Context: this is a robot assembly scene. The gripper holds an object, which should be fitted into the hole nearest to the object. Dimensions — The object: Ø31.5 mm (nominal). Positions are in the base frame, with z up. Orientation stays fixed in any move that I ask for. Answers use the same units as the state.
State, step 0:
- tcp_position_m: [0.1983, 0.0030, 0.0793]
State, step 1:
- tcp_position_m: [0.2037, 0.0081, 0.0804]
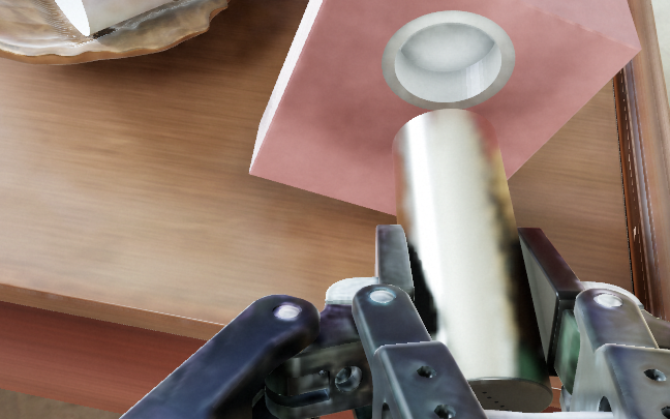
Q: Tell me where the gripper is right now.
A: [0.2037, 0.0081, 0.0804]
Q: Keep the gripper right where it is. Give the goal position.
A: [0.2037, 0.0081, 0.0804]
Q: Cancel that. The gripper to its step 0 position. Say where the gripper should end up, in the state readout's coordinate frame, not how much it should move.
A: [0.1983, 0.0030, 0.0793]
